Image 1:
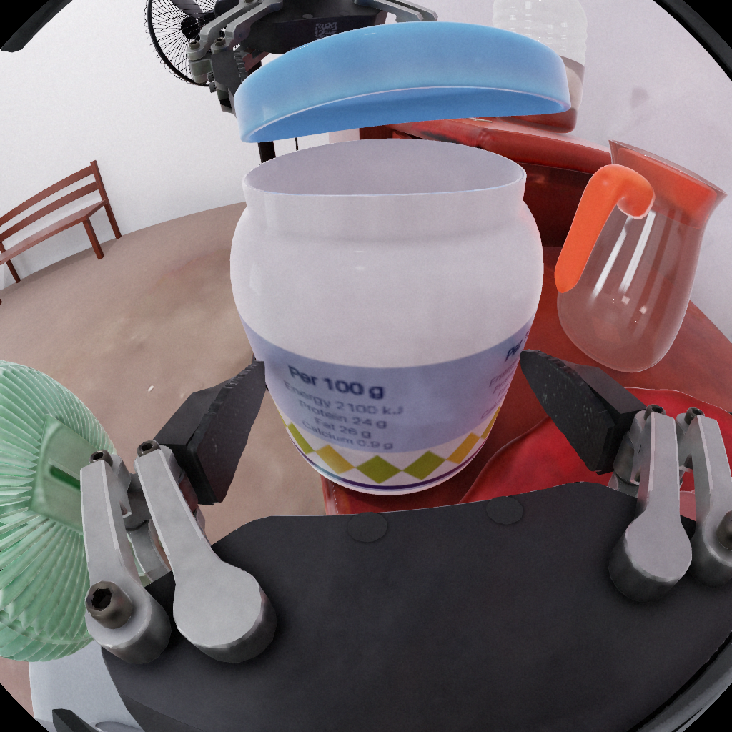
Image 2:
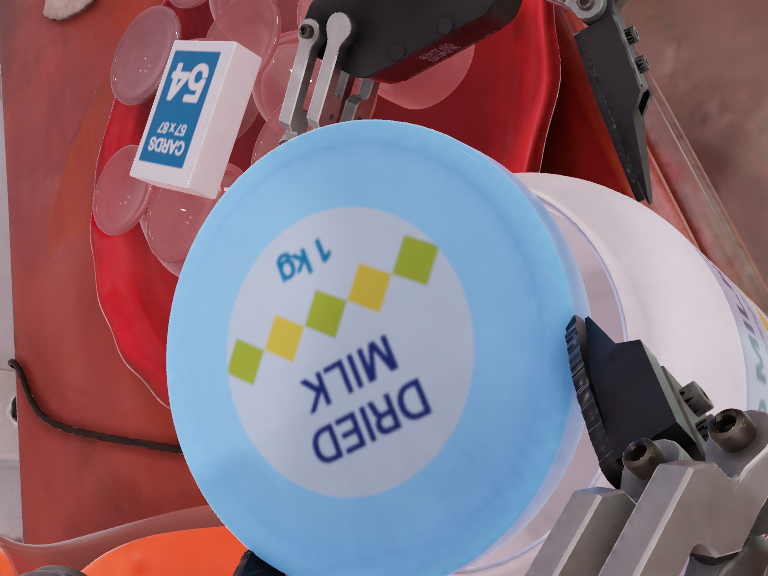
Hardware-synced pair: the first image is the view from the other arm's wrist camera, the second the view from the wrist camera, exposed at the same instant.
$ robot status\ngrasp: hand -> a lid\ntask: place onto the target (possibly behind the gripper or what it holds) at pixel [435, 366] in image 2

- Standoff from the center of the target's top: 18.2 mm
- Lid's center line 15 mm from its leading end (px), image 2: (341, 349)
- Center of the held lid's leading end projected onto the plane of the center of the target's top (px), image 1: (405, 157)
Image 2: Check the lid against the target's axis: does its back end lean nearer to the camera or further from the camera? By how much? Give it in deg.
Nearer, 9 degrees
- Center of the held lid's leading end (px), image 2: (371, 350)
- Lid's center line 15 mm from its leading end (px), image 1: (398, 76)
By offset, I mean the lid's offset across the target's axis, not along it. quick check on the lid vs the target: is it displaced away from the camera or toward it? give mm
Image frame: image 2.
away from the camera, 9.0 mm
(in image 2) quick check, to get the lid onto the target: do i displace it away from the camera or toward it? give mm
toward the camera, 9.0 mm
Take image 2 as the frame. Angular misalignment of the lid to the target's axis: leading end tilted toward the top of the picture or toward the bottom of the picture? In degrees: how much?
Up, 6 degrees
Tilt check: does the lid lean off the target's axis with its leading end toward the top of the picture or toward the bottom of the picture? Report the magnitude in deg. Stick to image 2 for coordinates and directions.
Up, 6 degrees
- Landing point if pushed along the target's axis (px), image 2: (409, 361)
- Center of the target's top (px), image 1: (383, 156)
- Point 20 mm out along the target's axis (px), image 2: (393, 355)
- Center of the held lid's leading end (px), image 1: (404, 113)
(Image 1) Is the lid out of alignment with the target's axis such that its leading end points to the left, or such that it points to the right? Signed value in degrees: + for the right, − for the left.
6
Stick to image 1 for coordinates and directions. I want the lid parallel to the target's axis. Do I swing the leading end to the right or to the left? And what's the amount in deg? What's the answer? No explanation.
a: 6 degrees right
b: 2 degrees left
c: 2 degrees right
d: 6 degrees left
d
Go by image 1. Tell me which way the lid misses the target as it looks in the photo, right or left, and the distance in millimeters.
Right, 8.5 millimeters
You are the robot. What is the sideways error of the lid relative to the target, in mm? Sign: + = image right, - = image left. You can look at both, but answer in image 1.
+8.5 mm
